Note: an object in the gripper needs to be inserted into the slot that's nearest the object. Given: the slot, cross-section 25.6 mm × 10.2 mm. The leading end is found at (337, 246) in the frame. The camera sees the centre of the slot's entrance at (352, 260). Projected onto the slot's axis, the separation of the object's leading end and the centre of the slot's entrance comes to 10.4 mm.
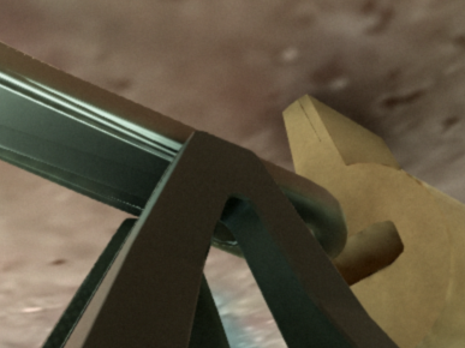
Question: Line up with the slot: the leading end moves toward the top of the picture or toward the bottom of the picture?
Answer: Down
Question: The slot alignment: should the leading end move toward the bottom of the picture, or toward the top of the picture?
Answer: Down
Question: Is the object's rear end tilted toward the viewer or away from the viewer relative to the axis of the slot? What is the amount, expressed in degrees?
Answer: 19.5° away
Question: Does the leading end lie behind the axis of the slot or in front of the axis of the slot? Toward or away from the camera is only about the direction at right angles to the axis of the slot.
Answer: In front
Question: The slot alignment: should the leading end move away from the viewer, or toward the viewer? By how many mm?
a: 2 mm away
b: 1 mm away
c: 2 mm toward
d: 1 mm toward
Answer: a
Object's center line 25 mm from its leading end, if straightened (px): (262, 220)
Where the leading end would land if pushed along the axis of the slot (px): (363, 255)
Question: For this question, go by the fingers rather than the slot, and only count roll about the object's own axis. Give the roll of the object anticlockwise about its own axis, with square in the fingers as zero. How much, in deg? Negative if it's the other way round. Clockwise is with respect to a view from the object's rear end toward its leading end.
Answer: 0.2
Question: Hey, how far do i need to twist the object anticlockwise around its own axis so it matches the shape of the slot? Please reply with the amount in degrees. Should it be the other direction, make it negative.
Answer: -1.4
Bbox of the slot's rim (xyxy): [306, 221, 403, 298]
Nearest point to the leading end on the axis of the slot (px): (325, 251)
